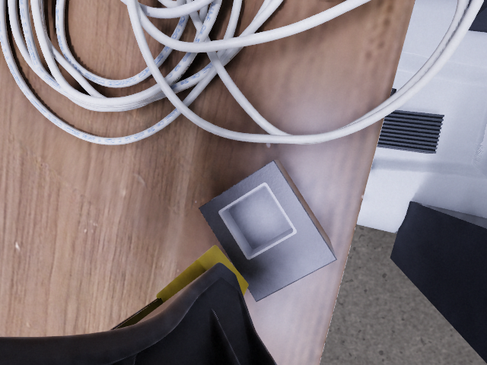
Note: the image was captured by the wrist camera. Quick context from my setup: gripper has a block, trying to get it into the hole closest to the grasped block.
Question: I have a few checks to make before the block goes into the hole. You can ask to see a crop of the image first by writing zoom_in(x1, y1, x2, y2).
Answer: zoom_in(40, 85, 320, 365)
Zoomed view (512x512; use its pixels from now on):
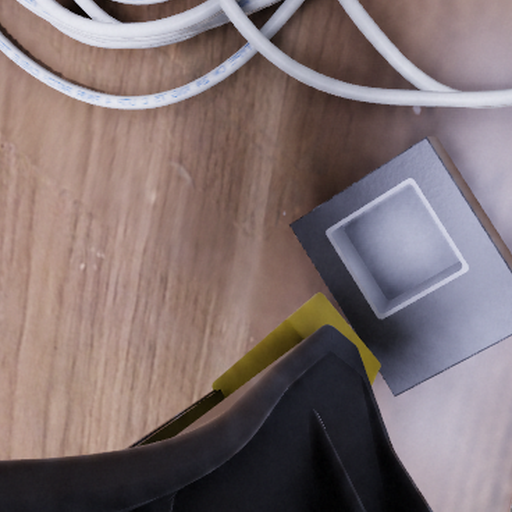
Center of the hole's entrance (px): (395, 249)
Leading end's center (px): (317, 355)
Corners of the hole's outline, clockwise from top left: (329, 232), (410, 182), (464, 267), (380, 315)
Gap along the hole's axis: 0.0103 m
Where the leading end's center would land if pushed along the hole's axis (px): (328, 340)

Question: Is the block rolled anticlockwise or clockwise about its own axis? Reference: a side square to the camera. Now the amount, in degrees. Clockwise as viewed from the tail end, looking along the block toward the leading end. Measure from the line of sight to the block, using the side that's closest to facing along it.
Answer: 10° clockwise

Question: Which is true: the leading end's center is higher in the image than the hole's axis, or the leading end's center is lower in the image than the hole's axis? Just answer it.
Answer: Lower

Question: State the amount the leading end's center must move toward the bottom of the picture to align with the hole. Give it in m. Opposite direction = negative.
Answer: -0.0269

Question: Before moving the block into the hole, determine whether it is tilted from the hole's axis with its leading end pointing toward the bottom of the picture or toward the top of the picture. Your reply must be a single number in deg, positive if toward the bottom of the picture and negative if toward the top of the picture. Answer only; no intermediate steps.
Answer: 2

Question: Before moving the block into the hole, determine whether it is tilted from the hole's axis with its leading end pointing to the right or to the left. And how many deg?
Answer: 0°

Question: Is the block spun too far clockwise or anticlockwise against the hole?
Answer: anticlockwise

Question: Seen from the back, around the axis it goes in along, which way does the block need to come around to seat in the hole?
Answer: Clockwise

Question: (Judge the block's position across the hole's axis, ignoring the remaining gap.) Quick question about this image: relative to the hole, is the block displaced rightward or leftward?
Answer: It's displaced leftward.
